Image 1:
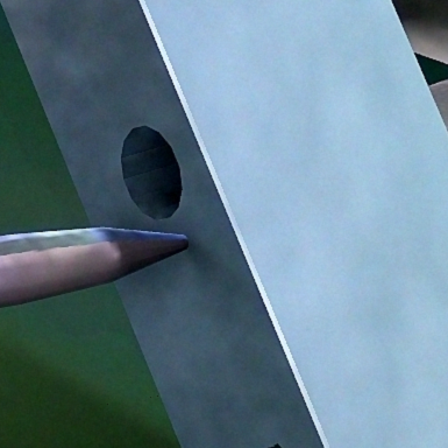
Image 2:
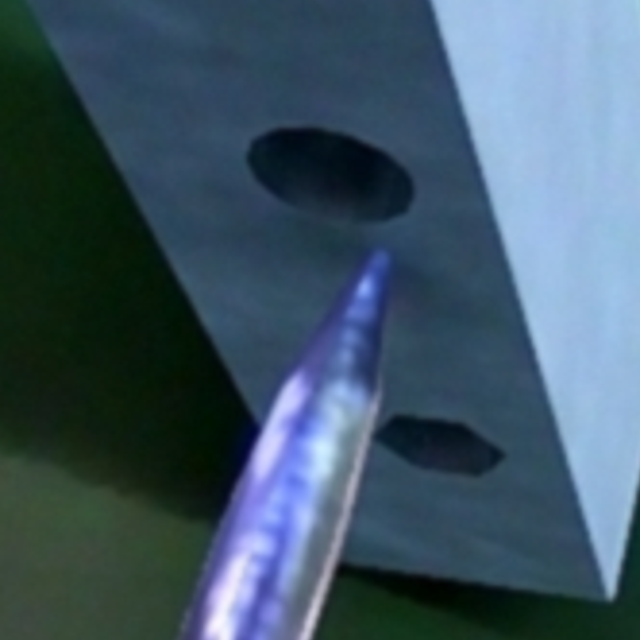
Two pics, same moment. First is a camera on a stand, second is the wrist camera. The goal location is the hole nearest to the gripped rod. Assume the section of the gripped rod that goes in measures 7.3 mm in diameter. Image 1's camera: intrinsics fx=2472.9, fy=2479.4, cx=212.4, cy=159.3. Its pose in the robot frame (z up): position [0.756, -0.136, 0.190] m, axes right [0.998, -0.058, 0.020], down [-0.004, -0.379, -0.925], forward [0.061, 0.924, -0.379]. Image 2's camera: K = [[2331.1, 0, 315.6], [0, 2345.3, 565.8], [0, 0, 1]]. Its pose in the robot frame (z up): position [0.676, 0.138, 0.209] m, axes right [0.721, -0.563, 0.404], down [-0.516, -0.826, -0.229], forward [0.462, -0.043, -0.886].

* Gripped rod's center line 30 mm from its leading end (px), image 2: (257, 600)
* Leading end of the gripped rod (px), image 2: (379, 257)

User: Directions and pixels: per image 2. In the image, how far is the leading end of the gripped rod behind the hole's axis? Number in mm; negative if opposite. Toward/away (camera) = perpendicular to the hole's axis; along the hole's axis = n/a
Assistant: 8.8

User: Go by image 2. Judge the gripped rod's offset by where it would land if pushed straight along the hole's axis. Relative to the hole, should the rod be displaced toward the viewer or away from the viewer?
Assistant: Toward the viewer
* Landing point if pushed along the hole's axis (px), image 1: (187, 241)
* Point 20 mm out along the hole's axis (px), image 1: (23, 211)

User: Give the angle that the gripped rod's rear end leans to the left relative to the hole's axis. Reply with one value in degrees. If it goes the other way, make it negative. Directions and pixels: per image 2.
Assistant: 4
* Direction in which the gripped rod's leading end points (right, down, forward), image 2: [0.29, -0.84, 0.45]
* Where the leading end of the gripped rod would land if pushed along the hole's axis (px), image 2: (380, 251)
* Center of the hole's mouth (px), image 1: (151, 173)
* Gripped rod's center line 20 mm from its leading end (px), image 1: (47, 264)
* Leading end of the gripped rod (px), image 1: (184, 242)
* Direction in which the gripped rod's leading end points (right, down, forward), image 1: [0.82, -0.11, 0.56]
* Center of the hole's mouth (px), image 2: (330, 176)
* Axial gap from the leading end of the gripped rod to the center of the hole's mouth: 0.5 mm

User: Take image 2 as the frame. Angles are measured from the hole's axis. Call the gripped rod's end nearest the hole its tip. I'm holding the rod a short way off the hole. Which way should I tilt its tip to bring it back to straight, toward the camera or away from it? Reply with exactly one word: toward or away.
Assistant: toward

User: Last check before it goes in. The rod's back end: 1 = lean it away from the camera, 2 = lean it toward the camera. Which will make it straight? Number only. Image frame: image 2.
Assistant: 1
